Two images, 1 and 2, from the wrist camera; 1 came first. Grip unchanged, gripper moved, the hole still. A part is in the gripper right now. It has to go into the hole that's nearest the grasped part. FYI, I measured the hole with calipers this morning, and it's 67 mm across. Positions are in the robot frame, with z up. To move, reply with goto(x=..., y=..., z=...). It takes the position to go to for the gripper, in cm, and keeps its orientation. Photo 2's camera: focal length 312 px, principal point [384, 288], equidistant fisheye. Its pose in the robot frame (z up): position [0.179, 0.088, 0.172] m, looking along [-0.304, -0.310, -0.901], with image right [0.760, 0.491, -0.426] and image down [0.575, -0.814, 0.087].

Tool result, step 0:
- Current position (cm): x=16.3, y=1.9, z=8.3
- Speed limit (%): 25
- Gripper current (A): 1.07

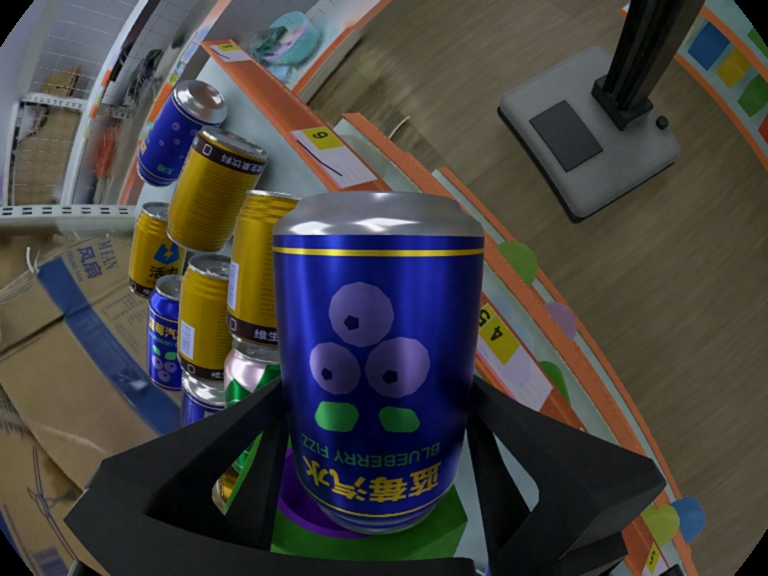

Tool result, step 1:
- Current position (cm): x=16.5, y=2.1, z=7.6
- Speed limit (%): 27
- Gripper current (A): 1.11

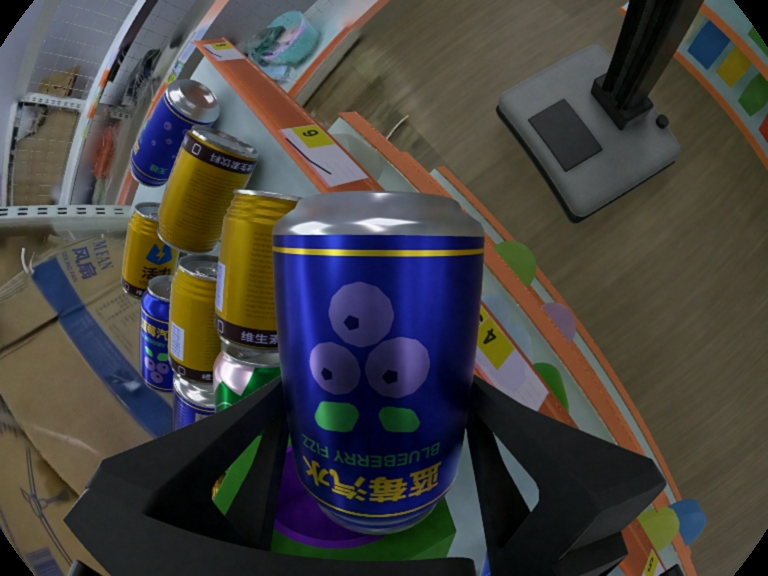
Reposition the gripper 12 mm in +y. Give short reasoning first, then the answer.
Now at x=16.5, y=2.1, z=7.6
Move by x=0.0, y=1.2, z=0.0
x: 16.5 + 0.0 = 16.5
y: 2.1 + 1.2 = 3.3
z: 7.6 + 0.0 = 7.6
=> goto(x=16.5, y=3.3, z=7.6)
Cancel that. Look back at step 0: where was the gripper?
x=16.3, y=1.9, z=8.3
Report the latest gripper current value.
1.11 A
